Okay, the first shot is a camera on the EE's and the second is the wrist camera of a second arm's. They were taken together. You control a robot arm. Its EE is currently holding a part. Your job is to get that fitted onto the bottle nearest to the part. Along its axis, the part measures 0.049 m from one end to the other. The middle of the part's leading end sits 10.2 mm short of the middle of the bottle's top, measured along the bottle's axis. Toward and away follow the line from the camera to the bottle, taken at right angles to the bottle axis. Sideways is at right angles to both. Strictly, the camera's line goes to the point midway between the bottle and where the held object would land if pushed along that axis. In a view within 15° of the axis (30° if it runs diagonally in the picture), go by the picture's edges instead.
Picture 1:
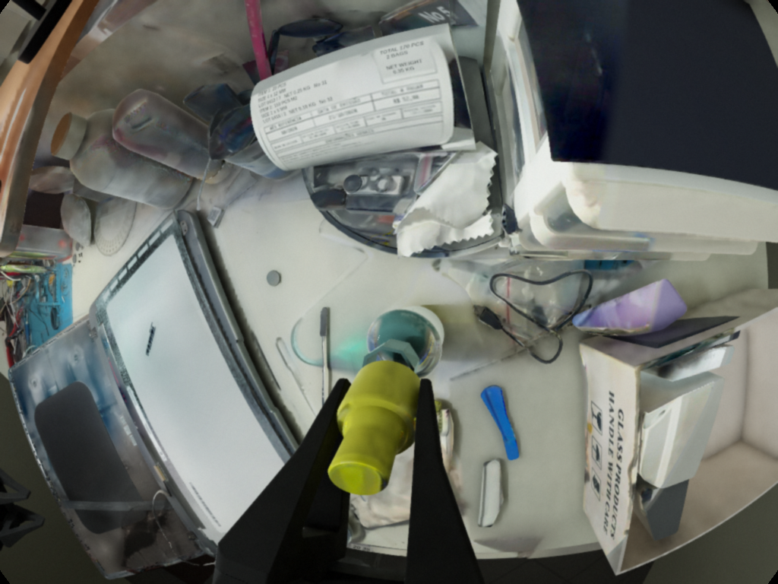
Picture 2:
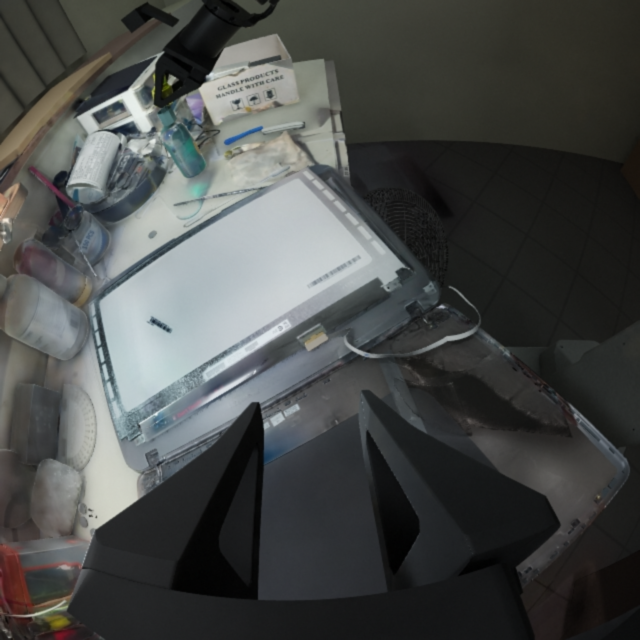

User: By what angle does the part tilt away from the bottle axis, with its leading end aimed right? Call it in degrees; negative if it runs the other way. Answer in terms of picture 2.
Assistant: -13.0
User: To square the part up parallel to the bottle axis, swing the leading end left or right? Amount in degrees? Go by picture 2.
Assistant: 13.0° right
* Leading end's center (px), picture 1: (389, 391)
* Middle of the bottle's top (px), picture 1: (386, 373)
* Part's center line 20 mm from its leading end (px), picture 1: (378, 421)
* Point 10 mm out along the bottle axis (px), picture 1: (382, 379)
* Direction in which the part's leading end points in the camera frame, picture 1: [0.18, -0.26, 0.95]
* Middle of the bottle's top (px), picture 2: (163, 110)
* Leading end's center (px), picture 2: (164, 102)
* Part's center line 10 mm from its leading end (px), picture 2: (163, 96)
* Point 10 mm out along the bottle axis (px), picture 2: (161, 104)
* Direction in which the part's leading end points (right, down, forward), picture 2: [-0.14, 0.38, 0.91]
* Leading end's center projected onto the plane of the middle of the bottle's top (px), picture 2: (167, 108)
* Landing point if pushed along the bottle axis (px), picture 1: (393, 384)
